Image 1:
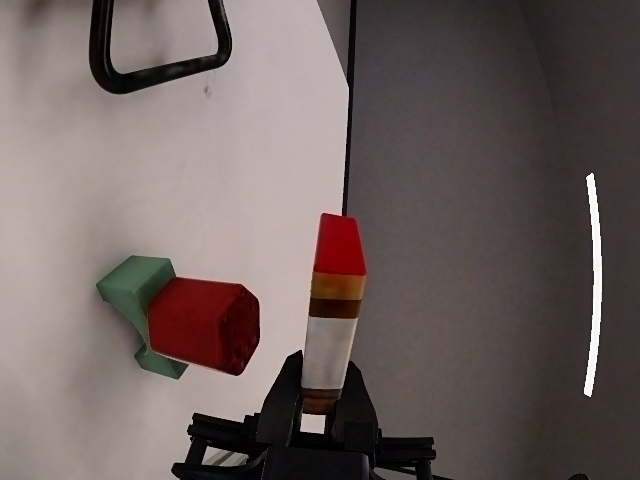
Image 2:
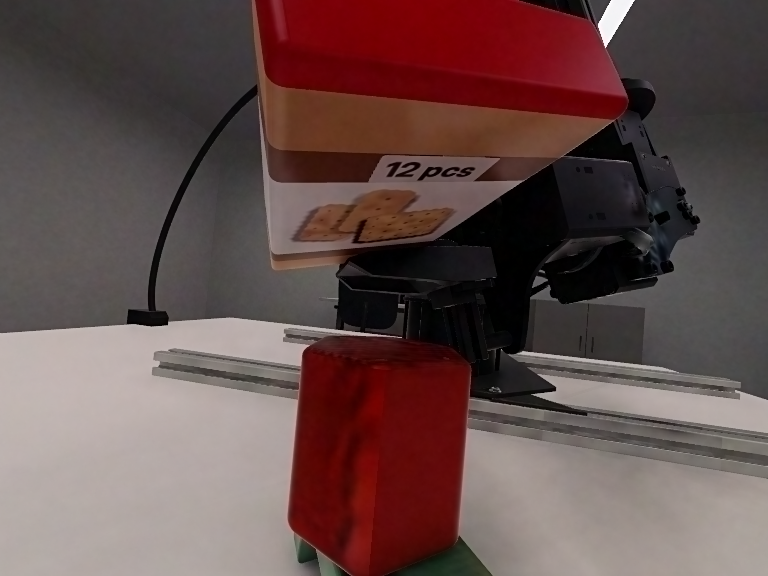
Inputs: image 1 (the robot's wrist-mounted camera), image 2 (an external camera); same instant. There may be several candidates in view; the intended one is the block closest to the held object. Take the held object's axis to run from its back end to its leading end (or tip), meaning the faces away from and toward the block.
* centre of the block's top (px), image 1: [242, 330]
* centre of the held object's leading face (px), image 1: [308, 315]
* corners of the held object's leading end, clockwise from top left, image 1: [320, 209], [305, 341], [296, 415], [312, 266]
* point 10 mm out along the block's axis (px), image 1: [262, 333]
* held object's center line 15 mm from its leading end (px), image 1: [343, 319]
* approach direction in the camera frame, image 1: [-0.96, -0.03, 0.27]
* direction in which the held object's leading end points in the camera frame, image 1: [-0.99, -0.11, 0.00]
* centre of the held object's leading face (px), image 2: [385, 223]
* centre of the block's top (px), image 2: [386, 346]
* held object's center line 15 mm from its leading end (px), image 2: [373, 163]
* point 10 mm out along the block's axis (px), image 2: [389, 308]
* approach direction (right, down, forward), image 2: [-0.09, 1.00, -0.03]
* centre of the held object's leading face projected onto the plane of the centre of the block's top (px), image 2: [374, 353]
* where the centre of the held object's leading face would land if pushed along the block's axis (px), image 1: [244, 307]

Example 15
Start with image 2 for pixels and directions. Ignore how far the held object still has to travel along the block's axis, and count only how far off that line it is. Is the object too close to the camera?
Yes.

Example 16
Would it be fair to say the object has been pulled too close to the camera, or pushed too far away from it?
pulled

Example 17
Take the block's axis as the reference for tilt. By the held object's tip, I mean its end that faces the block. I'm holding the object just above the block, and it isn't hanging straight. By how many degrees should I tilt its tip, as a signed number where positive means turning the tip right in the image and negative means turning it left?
-15.4°

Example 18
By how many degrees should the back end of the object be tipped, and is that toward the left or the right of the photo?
15.4°, toward the right.

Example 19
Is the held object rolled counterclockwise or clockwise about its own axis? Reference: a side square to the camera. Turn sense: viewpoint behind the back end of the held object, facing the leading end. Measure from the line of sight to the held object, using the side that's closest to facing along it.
counterclockwise

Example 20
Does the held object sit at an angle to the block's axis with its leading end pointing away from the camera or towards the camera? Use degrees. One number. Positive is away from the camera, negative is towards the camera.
-5.8

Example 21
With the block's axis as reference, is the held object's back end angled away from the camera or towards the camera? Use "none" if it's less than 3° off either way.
away
